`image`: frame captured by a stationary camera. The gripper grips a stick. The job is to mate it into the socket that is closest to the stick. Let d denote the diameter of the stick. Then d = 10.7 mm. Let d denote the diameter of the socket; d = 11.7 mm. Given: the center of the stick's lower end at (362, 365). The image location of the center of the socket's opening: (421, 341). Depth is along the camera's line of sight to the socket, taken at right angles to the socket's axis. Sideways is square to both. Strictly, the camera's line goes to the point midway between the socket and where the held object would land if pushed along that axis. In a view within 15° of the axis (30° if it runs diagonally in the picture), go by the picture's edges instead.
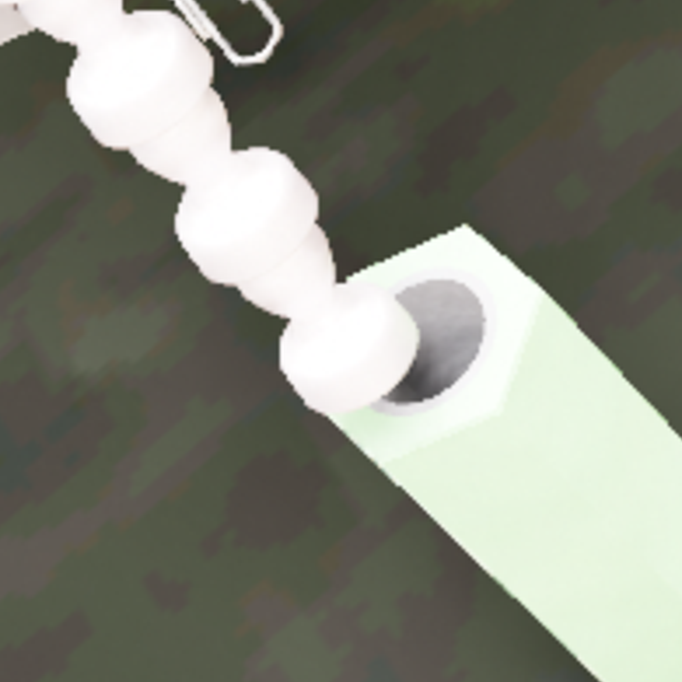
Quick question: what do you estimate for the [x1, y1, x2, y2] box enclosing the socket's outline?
[358, 278, 485, 404]
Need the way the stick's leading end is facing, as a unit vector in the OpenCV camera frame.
[0.50, 0.64, 0.58]
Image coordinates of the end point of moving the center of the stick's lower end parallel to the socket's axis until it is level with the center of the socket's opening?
(402, 405)
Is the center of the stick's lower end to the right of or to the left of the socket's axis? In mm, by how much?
5 mm left
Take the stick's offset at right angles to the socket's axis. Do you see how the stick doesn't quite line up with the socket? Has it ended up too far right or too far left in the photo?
It's ended up too far left.
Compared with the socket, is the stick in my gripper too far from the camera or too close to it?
It's too close to the camera.
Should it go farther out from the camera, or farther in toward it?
Farther out from the camera, 4 mm.
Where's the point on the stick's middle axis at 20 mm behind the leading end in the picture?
(233, 199)
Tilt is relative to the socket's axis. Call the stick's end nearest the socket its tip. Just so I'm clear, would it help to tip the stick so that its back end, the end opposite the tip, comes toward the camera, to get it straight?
Yes
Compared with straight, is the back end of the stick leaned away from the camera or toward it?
Away from the camera
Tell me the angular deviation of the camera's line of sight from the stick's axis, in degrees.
54
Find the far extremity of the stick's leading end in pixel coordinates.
(333, 338)
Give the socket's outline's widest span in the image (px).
144
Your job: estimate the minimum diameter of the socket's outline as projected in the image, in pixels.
105
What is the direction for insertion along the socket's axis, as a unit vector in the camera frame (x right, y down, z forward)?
[0.48, 0.48, 0.73]
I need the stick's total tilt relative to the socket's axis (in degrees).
13
